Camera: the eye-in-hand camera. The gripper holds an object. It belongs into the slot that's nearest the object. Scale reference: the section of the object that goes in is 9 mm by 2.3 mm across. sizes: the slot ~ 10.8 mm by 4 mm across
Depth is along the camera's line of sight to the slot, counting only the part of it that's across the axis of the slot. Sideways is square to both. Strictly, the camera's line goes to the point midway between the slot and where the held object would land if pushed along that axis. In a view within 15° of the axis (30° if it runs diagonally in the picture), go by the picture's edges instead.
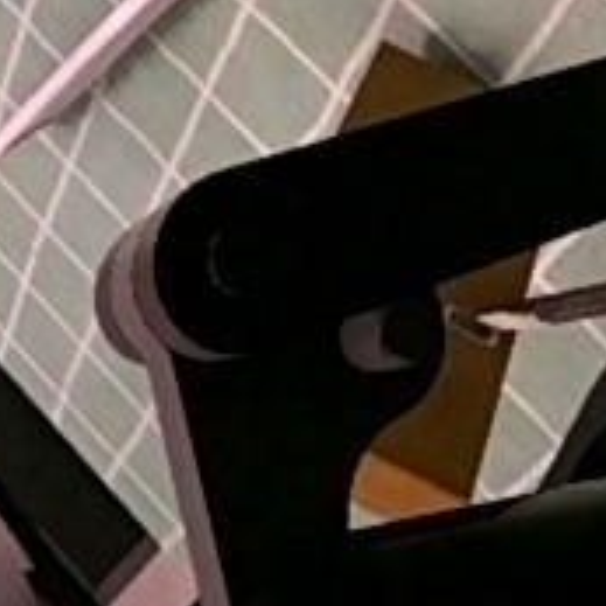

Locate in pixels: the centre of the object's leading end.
(489,322)
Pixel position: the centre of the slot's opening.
(471,325)
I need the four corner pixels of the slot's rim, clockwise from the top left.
(451,306), (495,328), (490,344), (446,322)
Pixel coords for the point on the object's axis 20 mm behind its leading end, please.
(533,313)
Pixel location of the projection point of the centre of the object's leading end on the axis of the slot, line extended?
(483,308)
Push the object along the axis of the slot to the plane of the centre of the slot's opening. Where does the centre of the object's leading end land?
(476,339)
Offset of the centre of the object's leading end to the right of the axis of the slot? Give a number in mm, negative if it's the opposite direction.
2.7
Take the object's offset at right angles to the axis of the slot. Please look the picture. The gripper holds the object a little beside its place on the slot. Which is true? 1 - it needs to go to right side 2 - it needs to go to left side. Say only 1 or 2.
2
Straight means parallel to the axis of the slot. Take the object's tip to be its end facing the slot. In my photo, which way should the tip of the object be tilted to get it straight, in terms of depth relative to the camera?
Toward the camera
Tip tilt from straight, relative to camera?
15° away from the camera.
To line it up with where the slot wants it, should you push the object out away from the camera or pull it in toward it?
Push out
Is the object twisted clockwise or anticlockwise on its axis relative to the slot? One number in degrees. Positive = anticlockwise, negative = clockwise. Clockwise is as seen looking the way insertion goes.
10
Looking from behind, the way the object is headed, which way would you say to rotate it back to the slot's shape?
Clockwise.
